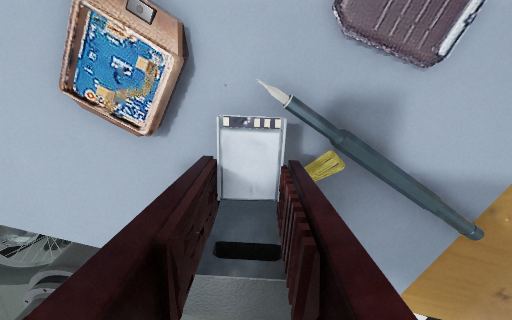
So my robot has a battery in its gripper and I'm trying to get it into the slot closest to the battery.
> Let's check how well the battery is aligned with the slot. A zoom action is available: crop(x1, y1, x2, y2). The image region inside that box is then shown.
crop(120, 70, 330, 280)
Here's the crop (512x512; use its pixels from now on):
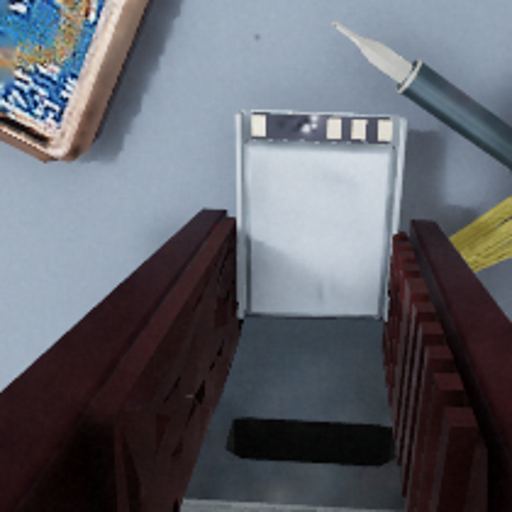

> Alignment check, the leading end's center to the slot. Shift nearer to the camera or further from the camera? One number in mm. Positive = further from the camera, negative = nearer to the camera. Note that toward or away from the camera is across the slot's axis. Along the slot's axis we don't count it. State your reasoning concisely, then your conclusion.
Leading end at (314,317), slot at (311,441)
Gap along the axis ≈ 21.0 mm
Pushed straight in, it lands at (311,417)
Its miss has a component of 23.1 px further from the camera
Scale that way ≈ 4.8 px/mm
Offset = 23.1 / 4.8 = 4.8 mm
Final answer: -4.8

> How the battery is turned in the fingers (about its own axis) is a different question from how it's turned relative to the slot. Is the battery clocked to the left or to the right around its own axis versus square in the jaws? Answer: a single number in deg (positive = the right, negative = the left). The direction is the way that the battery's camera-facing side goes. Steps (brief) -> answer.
Across its leading end, its midline runs from (238,315) to (389,319)
Square in the fingers, that would run from (239,314) to (390,320)
So it's rolled about 2° to the right
Final answer: +2

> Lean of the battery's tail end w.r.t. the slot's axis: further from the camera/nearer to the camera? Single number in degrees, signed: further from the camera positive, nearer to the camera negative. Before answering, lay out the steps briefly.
If it were straight, the battery would be seen about 54° from end-on
It's seen about 63° from end-on
Its tail end leans 63 - 54 = 9° further from the camera, so its leading end points nearer to the camera
Final answer: +9

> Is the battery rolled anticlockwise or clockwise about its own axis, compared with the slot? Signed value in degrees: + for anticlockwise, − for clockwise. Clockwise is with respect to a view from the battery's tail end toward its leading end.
+3

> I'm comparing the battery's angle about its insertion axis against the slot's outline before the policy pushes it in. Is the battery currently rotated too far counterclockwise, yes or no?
Yes.

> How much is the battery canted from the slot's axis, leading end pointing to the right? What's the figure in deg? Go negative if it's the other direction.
0

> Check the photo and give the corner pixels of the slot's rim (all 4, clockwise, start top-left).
(233,416), (393,425), (397,467), (222,457)

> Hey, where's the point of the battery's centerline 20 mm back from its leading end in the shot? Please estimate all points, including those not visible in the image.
(319,191)

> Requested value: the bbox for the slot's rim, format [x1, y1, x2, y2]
[222, 416, 397, 467]

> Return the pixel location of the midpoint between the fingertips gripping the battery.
(315,282)

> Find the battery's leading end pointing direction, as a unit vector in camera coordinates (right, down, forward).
[-0.04, 0.96, 0.28]

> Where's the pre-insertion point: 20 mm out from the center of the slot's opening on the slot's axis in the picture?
(314,343)

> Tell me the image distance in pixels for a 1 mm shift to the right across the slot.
6.1
